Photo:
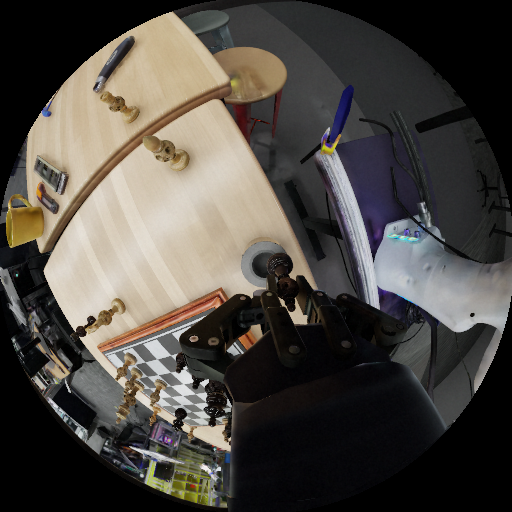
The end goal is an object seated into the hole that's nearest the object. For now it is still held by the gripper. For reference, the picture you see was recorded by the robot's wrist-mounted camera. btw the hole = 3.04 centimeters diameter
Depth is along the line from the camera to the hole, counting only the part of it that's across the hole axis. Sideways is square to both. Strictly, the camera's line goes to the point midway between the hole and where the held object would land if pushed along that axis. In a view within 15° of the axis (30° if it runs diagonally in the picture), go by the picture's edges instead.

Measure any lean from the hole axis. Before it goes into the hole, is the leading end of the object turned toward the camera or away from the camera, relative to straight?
toward

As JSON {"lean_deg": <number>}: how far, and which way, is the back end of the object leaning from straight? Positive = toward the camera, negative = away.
{"lean_deg": -16}

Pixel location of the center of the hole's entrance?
(265, 265)

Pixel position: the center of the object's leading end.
(279, 263)

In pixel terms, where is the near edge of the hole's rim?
(260, 253)

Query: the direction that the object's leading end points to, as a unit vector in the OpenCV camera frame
[-0.05, -0.51, 0.86]

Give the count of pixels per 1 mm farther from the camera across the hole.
0.8

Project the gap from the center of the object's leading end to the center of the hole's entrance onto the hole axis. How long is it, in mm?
Unclear at this size: roughly 0 to 10 mm. A closer look would settle it.

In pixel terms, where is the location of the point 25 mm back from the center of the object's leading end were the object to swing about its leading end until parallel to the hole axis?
(283, 270)
